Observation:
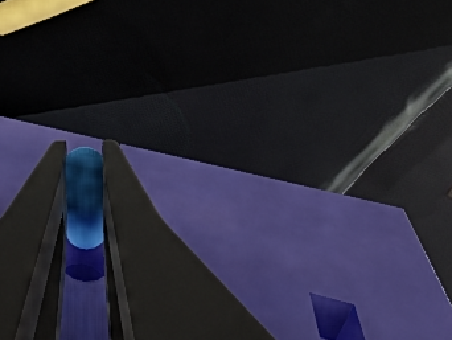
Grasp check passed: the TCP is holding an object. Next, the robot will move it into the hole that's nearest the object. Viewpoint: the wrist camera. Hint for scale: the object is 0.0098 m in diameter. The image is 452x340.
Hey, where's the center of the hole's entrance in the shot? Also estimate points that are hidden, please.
(85, 252)
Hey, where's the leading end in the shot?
(87, 234)
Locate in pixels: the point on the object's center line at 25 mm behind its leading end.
(83, 157)
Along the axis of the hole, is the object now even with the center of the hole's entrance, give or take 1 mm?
No
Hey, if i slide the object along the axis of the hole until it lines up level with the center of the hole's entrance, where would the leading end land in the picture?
(83, 263)
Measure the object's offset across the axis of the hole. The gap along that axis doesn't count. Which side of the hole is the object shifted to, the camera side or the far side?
The camera side, 3 mm.
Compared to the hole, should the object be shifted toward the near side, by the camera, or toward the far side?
Toward the far side, 3 mm.
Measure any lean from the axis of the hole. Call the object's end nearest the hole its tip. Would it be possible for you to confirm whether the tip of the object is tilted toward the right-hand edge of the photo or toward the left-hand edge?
It is tilted toward the right-hand edge.
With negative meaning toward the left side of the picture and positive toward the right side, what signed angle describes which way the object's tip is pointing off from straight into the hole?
+7°
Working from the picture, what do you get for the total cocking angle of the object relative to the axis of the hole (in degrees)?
7°
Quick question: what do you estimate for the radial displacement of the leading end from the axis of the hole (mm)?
3 mm
